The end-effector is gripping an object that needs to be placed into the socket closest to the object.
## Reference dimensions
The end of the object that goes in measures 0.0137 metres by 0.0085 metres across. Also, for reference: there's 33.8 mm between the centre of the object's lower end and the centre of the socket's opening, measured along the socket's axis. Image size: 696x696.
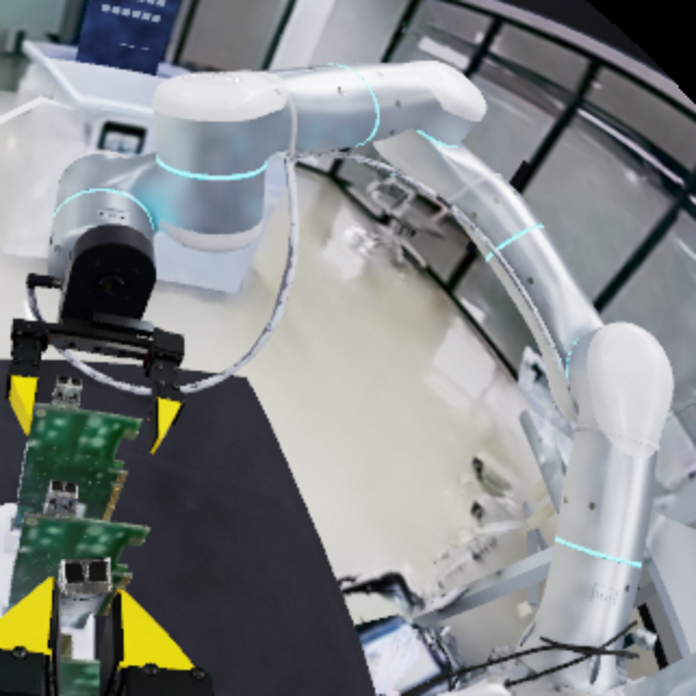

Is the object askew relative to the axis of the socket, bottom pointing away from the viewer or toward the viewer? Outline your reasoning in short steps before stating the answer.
If it were straight, the object would be seen about 30° from end-on
It's seen about 10° from end-on
Its top leans 30 - 10 = 20° toward the viewer, so its bottom points away from the viewer
So: away

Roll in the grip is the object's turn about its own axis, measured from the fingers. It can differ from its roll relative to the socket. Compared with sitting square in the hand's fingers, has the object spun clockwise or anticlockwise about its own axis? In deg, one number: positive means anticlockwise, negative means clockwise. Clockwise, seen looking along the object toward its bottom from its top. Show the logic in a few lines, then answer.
Across its bottom, its midline runs from (57, 608) to (93, 605)
Square in the fingers, that would run from (57, 605) to (93, 608)
So it's rolled about 10° anticlockwise
So: 10

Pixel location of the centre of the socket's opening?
(55, 643)

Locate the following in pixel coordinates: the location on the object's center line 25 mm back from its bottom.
(79, 594)

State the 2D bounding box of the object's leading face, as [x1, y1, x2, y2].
[56, 594, 94, 619]

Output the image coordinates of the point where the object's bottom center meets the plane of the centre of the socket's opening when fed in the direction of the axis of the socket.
(61, 643)
